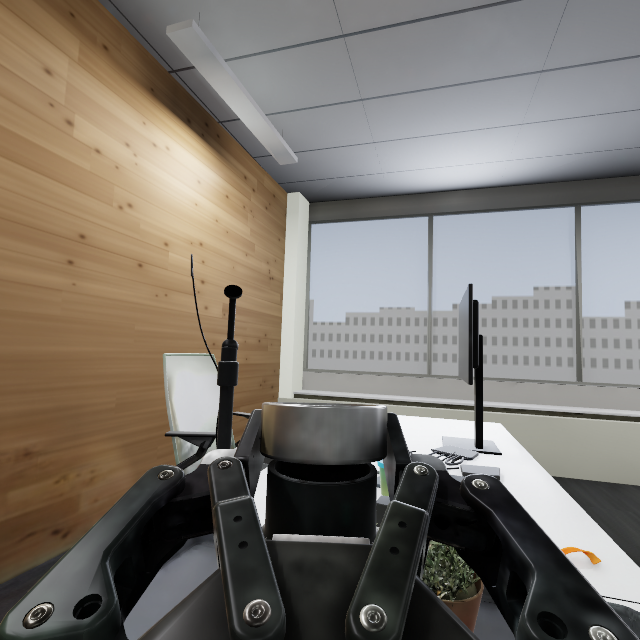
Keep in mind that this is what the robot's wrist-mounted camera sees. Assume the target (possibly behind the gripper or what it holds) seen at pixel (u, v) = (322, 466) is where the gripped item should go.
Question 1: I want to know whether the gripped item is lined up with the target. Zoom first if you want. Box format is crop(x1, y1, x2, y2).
crop(200, 360, 410, 570)
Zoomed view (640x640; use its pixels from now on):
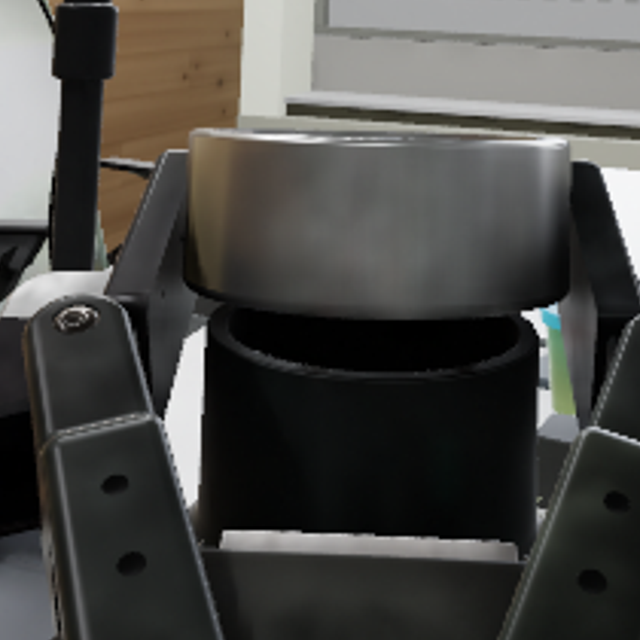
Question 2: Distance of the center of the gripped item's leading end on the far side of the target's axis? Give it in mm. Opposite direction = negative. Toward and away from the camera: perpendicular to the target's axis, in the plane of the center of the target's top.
-1
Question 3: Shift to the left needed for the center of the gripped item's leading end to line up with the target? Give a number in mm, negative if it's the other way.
0
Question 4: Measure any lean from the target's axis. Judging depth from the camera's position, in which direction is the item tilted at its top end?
Away from the camera's position
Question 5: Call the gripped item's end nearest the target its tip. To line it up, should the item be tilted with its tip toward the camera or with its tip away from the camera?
Tilt it 6.1° with its tip away from the camera.
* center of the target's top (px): (372, 323)
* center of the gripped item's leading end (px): (376, 288)
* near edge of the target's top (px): (370, 379)
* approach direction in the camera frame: [-0.03, 1.00, -0.09]
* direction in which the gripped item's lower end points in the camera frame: [-0.03, 0.98, -0.19]
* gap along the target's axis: 5 mm
